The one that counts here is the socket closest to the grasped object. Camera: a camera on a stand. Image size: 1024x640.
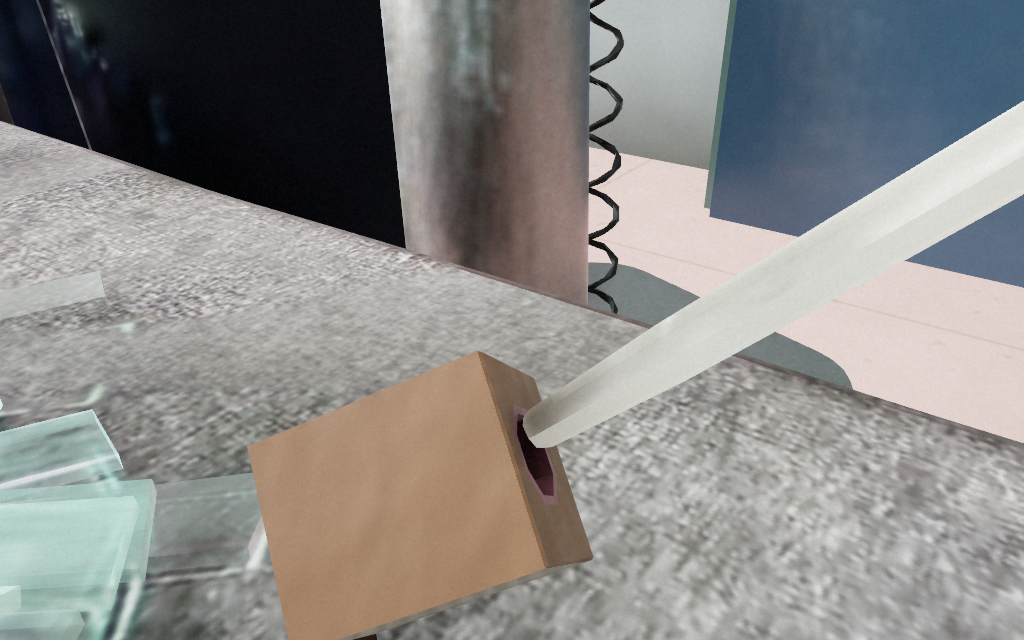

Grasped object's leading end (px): x=532, y=433
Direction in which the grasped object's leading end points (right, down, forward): [-0.80, 0.51, 0.30]
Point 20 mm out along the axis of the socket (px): x=642, y=414
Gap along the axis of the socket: 1.7 mm
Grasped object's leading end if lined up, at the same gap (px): x=544, y=451
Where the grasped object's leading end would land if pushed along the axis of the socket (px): x=523, y=436
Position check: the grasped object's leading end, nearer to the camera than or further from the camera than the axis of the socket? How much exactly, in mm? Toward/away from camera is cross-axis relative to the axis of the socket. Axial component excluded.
3.2 mm nearer
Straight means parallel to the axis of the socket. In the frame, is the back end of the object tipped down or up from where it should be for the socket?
up
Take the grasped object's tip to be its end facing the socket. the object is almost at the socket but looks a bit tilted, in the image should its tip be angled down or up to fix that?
its tip should be angled up.
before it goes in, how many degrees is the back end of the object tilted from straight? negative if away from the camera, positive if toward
+6°
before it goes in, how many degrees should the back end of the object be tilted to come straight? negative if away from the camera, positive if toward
-6°
